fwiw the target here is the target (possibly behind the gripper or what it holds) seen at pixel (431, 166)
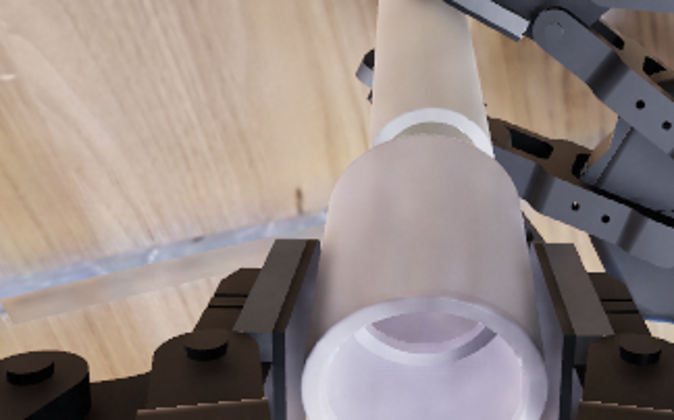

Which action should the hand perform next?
Tilt the gripped object's back end 3° towards the camera, pivoting on its leading end. Shift the gripped object 1.6 mm right and 7.7 mm away from the camera. Then push it straight on.
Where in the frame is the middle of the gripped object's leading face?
(425, 217)
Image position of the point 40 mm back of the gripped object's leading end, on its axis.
(424, 375)
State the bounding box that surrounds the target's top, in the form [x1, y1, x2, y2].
[367, 109, 493, 221]
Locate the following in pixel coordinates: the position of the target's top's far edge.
(433, 222)
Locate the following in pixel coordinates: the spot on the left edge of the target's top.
(366, 170)
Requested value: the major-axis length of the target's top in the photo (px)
127 px
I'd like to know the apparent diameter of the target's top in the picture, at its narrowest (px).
111 px
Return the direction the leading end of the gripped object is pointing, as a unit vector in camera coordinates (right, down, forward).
[-0.03, -0.48, 0.87]
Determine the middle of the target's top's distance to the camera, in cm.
20.4 cm
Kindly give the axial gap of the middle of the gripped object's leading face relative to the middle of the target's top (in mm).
33.8 mm
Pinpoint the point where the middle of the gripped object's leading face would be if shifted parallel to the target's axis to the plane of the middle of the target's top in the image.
(421, 134)
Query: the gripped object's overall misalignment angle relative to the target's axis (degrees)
3°
